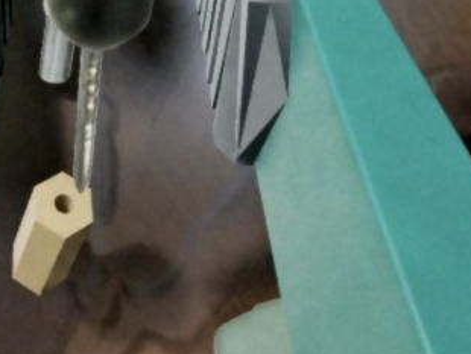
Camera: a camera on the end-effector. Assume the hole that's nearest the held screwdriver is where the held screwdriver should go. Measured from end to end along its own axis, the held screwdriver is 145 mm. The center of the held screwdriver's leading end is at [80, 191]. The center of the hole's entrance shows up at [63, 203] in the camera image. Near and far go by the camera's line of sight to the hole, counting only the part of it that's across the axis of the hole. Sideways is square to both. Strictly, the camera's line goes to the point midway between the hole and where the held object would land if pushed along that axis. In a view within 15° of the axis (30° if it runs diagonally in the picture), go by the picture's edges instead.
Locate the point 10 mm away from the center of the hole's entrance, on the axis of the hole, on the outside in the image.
[72, 182]

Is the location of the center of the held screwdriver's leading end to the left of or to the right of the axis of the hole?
right

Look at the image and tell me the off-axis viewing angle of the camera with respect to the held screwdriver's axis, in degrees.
31

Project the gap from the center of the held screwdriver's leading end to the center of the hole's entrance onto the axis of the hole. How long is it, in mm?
11.1 mm

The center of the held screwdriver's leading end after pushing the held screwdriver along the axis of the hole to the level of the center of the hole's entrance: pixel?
[70, 214]

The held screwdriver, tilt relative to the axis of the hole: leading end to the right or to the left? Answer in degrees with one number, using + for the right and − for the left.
10

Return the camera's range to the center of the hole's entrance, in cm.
18.0 cm

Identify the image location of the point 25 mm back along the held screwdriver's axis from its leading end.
[87, 126]

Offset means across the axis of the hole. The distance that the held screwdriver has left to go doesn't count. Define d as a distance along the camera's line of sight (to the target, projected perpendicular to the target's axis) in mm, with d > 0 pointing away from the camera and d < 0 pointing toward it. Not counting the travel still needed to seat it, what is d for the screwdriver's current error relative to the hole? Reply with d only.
-1.7

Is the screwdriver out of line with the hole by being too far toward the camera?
Yes
